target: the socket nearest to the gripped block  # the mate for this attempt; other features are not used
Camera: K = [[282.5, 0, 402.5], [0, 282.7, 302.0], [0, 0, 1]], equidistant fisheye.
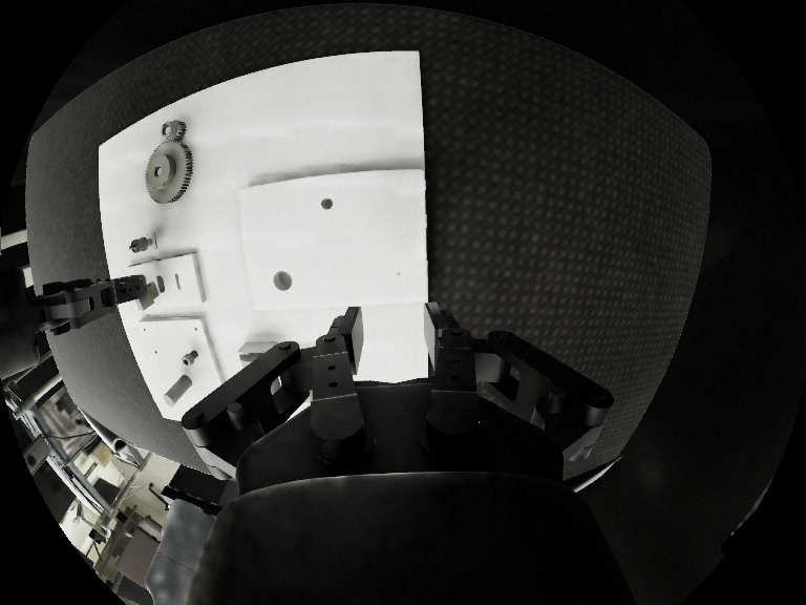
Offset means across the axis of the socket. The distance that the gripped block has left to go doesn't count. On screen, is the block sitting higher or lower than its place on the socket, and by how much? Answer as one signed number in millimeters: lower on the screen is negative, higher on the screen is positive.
-2 mm

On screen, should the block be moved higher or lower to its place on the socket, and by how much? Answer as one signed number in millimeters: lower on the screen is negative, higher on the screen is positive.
+2 mm

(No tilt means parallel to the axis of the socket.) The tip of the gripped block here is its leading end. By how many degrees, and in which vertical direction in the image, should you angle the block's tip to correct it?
6.1° down

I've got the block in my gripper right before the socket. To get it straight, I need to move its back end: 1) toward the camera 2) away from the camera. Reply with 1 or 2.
1

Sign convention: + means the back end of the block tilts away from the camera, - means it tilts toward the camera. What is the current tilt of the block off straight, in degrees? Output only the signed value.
+15.6

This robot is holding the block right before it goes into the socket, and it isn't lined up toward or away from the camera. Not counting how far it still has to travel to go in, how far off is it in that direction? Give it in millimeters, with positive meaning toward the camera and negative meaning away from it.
-5 mm

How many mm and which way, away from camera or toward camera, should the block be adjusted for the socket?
5 mm toward the camera.

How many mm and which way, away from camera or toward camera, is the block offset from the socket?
5 mm away from the camera.
